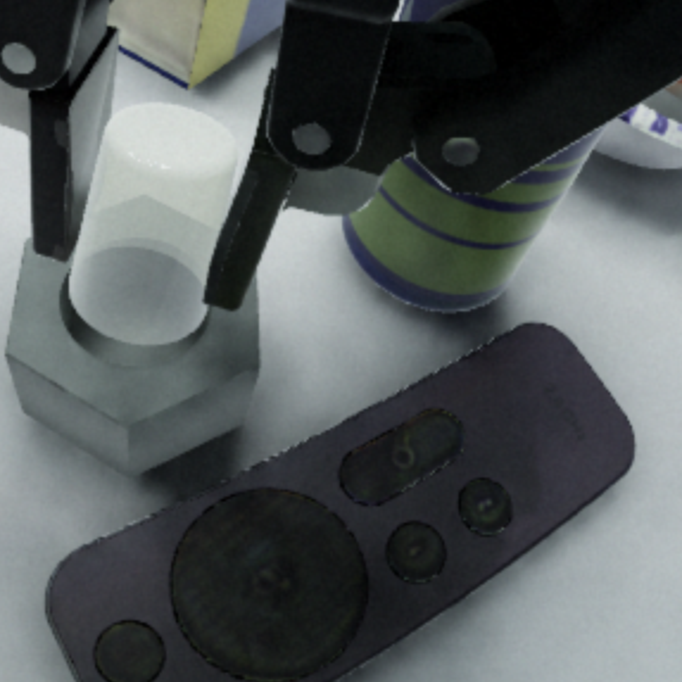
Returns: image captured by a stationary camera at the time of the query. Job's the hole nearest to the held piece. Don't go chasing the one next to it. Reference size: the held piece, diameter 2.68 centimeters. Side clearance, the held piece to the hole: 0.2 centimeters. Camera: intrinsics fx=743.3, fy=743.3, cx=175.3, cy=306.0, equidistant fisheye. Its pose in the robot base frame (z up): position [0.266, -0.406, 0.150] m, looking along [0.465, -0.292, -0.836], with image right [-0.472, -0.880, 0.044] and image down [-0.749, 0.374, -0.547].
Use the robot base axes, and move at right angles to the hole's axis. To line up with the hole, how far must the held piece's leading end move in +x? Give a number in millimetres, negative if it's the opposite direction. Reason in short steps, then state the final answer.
Move right ≈ -0.5 mm, along [-0.45, -0.89, 0.00]
Move away from the camera ≈ 2.9 mm, along [0.89, -0.45, 0.00]
x: -0.5 × -0.45 + 2.9 × 0.89 = 2.8 mm
So: 2.8
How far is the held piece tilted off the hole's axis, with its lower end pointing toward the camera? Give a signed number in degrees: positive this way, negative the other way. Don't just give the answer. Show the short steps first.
Lower end at (138, 292)
30 mm back along its center line: (167, 162)
If it were straight, that would be at (139, 185)
The difference has a component of 27.7 px away from the camera
At about 4.49 px/mm, that's 27.7 / 4.49 = 6.2 mm
Its top leans asin(6.2 / 30) = 12° that way, so its lower end points toward the camera
So: 12
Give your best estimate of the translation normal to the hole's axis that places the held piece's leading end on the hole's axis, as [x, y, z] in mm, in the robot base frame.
[2.8, -0.9, 0.0]
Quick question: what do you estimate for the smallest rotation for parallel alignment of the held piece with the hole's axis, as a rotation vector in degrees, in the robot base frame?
[-13, -7, 0]
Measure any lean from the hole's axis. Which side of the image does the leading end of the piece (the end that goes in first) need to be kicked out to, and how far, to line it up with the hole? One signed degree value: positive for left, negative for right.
-9°
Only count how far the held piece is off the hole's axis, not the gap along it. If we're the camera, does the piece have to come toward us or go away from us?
away from us
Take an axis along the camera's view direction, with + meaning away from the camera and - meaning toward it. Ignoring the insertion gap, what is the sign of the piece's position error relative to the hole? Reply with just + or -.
-
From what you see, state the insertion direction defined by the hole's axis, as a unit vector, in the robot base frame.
[0.00, 0.00, -1.00]
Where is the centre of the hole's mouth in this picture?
(136, 298)
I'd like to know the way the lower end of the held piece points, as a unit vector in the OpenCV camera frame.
[-0.19, 0.70, 0.69]
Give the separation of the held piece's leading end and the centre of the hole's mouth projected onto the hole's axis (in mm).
6.2 mm
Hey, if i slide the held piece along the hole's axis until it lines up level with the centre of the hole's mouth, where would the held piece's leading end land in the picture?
(138, 310)
